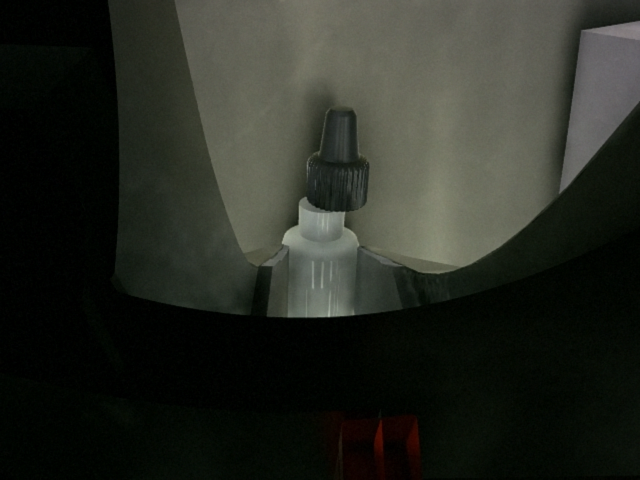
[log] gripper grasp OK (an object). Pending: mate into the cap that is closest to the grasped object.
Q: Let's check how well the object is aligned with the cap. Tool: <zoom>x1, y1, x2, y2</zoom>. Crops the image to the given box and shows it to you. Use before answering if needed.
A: <zoom>200, 160, 420, 380</zoom>
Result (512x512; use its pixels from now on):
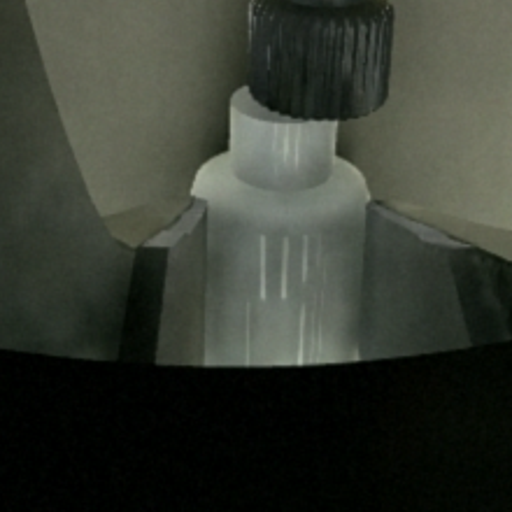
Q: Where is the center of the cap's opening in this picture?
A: (317, 93)
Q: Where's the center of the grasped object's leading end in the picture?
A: (284, 101)
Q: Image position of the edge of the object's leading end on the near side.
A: (282, 123)
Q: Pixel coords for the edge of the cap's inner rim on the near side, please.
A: (317, 119)
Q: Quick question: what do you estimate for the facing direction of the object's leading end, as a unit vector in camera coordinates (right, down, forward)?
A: [0.04, -0.88, -0.47]
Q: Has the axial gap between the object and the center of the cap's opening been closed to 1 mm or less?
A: Yes
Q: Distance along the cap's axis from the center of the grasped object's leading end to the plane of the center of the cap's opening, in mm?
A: 0.3 mm
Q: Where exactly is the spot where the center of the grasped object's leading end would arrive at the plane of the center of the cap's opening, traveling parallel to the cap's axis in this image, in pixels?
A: (284, 98)
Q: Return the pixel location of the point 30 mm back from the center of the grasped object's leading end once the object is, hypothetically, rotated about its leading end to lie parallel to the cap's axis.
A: (274, 318)
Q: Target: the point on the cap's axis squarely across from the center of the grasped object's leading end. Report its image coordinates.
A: (317, 95)
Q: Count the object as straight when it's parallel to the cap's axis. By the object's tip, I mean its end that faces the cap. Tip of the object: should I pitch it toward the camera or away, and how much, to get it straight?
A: Toward, 1.8°
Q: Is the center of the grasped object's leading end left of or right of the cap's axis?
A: Left
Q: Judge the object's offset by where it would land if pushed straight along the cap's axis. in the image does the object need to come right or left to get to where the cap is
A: right
